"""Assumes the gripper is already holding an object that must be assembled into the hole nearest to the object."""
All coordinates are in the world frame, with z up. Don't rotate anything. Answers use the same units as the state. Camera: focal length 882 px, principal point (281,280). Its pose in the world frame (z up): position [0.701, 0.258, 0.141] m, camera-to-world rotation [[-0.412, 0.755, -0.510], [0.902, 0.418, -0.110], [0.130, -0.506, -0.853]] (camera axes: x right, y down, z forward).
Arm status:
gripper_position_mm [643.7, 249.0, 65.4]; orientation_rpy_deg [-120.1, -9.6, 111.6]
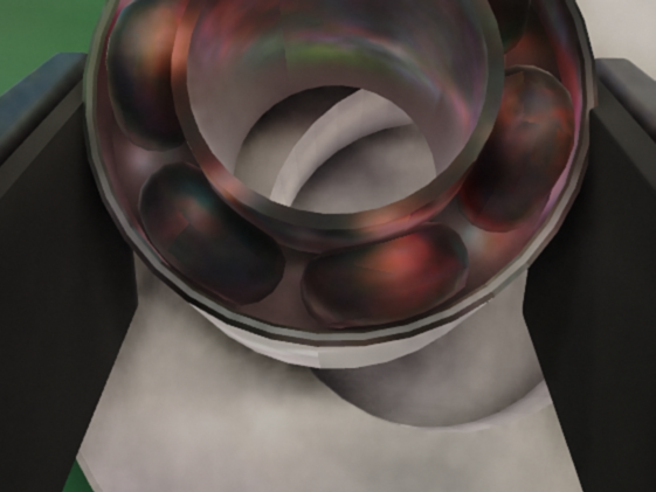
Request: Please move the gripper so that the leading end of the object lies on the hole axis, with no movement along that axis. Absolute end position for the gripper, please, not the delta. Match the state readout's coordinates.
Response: [644.2, 264.6, 65.2]
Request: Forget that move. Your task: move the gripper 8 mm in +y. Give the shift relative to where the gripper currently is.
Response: [0.0, 8.0, 0.0]
